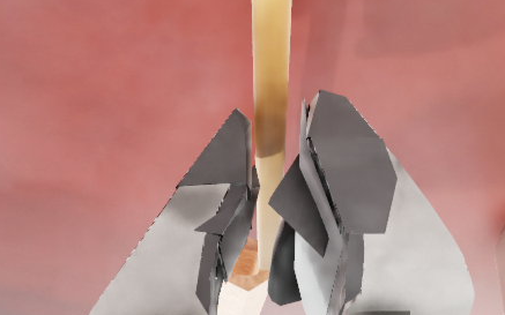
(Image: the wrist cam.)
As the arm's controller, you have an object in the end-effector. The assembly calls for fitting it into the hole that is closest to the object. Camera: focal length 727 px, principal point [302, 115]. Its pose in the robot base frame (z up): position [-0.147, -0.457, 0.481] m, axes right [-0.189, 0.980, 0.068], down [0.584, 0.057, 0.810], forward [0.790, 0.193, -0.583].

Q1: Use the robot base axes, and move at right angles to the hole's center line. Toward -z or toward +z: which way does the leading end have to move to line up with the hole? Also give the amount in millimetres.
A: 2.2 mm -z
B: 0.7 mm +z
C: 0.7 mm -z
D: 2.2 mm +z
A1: C
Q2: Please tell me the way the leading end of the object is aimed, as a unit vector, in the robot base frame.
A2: [0.98, 0.15, -0.09]
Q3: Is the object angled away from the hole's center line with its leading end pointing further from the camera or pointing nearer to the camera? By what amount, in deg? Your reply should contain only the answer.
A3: 8 deg further
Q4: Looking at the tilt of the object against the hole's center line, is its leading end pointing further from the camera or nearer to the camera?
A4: further
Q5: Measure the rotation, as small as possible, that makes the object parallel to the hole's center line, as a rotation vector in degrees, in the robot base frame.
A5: [0, -5, -9]
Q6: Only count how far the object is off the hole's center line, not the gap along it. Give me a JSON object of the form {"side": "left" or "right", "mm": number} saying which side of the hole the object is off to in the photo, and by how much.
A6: {"side": "right", "mm": 6.5}
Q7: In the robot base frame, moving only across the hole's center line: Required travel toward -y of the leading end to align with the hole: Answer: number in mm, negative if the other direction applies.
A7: 6.6
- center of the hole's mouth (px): [245, 262]
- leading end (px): [269, 260]
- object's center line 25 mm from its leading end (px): [269, 229]
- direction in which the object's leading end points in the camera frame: [-0.04, 0.51, 0.86]
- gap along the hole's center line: 3.0 mm
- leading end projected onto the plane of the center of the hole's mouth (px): [267, 264]
